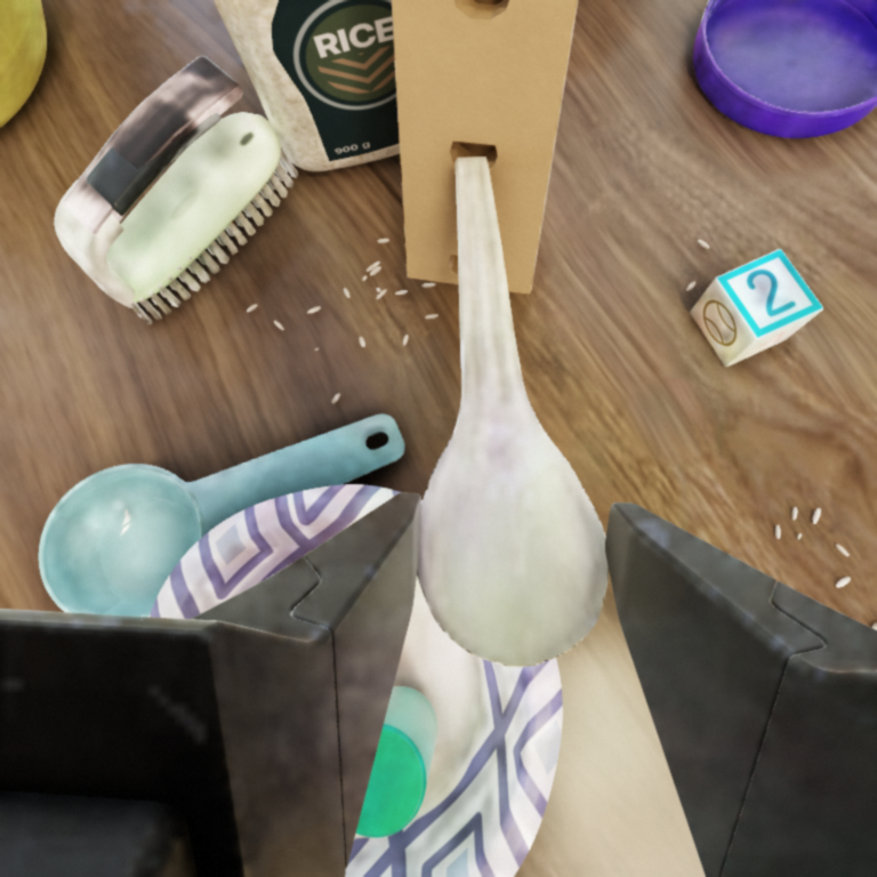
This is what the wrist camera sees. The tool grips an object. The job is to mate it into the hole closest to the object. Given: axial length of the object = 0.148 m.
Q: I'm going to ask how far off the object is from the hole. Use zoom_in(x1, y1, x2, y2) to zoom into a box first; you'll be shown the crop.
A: zoom_in(380, 110, 510, 240)
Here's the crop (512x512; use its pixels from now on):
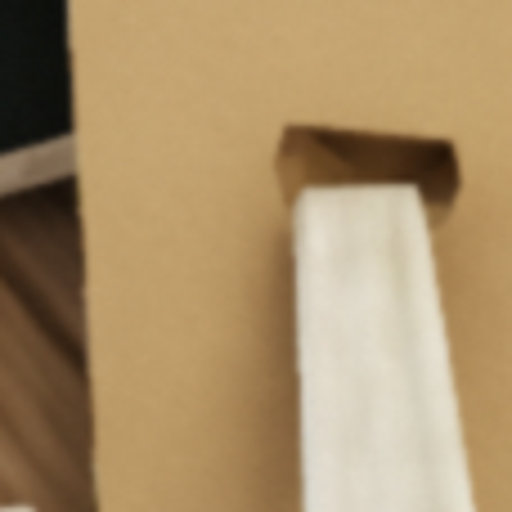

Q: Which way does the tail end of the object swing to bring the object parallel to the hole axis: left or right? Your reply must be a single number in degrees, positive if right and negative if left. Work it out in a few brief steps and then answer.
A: Leading end at x=358, y=206
30 mm back along its center line: x=383, y=457
If it were straight, that would be at x=284, y=418
The difference has a component of 106.9 px right
At about 14.01 px/mm, that's 106.9 / 14.01 = 7.6 mm
Its tail end leans asin(7.6 / 30) = 15° that way, so its leading end points left
Final answer: -15

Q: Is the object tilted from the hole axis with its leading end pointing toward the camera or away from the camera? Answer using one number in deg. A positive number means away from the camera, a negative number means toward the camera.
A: -1

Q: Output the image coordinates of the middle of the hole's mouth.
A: x=366, y=188

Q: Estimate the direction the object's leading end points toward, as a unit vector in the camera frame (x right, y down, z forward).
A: [-0.03, -0.85, 0.52]

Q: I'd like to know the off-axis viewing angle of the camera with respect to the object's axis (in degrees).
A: 33°

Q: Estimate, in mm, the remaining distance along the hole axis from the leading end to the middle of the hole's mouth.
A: 2.9 mm

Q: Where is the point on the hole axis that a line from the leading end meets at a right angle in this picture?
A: x=359, y=207

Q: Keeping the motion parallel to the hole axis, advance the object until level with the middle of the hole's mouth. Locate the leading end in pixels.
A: x=364, y=187

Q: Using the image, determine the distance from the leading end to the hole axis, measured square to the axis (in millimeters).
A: 0.2 mm
